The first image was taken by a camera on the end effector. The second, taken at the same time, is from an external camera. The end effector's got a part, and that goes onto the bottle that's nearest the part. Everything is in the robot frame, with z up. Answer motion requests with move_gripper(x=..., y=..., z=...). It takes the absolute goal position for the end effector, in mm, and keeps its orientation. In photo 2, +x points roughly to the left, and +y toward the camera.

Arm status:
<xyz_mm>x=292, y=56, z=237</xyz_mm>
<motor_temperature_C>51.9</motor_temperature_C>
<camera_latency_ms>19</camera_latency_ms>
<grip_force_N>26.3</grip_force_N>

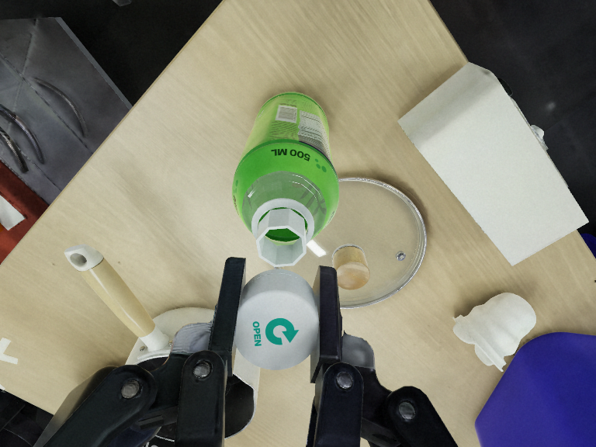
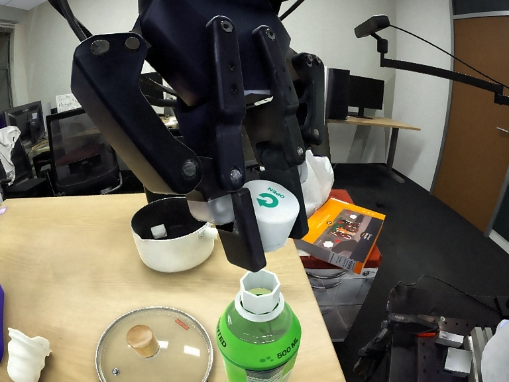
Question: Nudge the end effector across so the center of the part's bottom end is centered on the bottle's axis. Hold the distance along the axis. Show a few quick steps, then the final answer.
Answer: Now at x=292, y=56, z=237
Move by x=-1, y=0, z=0
x: 292 - 1 = 291
y: 56 + 0 = 56
z: 237 + 0 = 237
Answer: move_gripper(x=291, y=56, z=237)
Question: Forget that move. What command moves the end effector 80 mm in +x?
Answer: move_gripper(x=372, y=56, z=237)
